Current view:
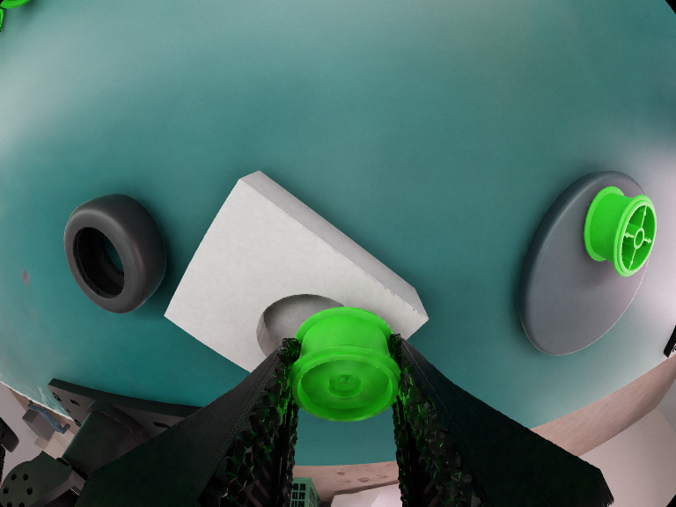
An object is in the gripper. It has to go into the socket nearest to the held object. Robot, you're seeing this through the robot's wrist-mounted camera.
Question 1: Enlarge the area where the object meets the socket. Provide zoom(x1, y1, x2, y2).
zoom(200, 197, 510, 507)
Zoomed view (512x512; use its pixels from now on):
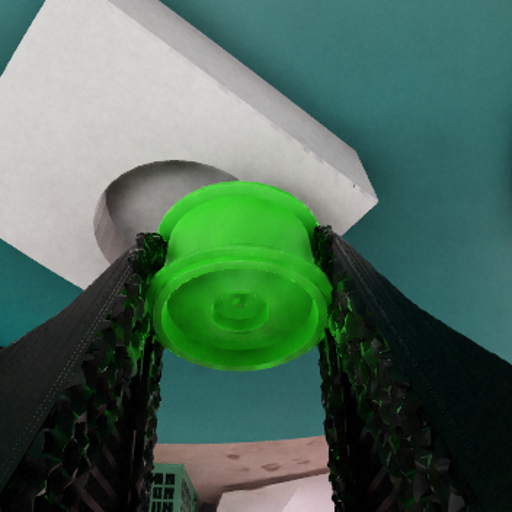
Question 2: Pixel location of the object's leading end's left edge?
[157, 239]
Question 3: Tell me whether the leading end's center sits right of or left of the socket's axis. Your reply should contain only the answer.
right
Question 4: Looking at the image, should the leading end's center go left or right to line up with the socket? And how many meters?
left, 0.012 m
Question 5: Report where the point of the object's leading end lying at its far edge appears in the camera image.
[233, 299]
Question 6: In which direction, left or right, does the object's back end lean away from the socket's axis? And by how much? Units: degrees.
0°
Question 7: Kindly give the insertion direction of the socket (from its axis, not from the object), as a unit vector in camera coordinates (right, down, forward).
[0.00, -0.38, 0.92]
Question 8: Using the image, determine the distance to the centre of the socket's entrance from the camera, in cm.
10.4 cm
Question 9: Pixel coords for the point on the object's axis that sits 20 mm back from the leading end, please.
[239, 316]
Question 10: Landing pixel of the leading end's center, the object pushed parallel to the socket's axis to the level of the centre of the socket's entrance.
[238, 237]
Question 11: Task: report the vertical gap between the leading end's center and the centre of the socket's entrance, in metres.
0.002 m
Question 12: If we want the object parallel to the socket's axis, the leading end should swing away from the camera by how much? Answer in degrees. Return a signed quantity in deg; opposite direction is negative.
0
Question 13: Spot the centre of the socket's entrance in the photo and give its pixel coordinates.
[180, 236]
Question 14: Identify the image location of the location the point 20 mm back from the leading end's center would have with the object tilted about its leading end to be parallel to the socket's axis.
[240, 316]
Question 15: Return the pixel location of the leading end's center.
[239, 244]
